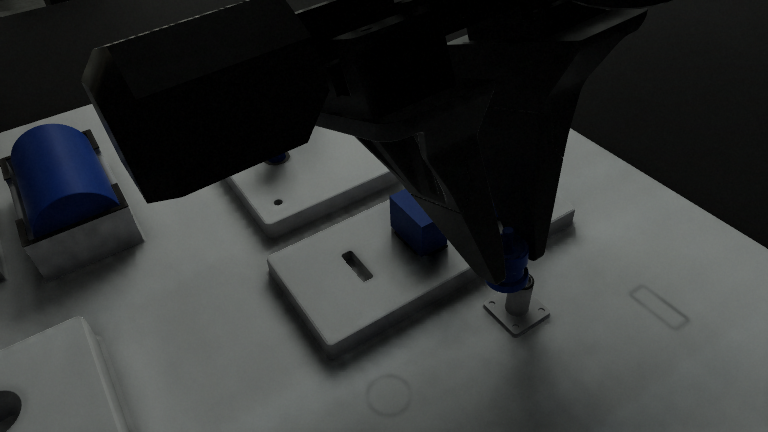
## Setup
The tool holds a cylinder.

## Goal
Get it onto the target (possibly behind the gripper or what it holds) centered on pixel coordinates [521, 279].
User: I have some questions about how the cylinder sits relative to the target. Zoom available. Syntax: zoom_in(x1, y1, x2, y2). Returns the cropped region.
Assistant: zoom_in(440, 230, 550, 340)
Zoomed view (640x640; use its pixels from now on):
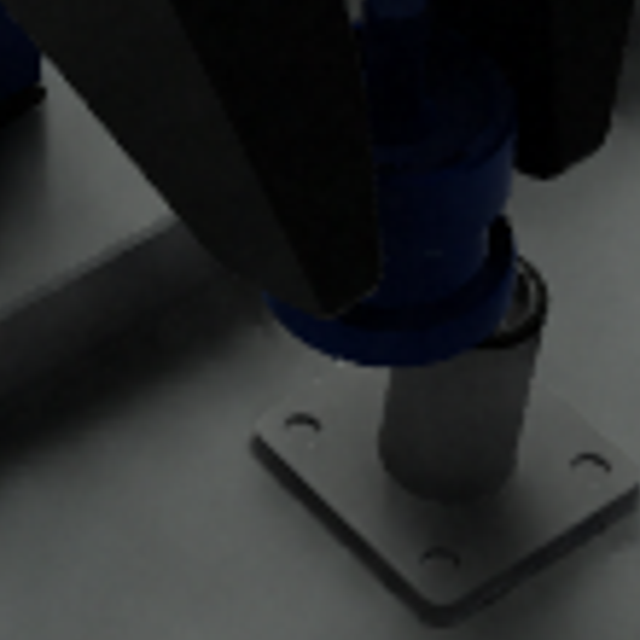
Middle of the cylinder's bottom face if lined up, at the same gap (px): (482, 260)
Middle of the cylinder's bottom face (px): (385, 279)
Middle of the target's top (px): (476, 289)
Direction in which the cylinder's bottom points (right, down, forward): [0.11, 0.75, 0.65]
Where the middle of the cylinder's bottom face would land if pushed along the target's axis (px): (380, 308)
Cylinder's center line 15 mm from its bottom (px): (393, 93)
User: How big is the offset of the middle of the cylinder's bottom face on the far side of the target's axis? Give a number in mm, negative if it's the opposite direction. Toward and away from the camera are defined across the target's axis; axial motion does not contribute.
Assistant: -3
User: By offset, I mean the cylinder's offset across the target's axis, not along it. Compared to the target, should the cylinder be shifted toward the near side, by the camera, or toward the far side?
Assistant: Toward the far side, 3 mm.
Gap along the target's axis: 3 mm
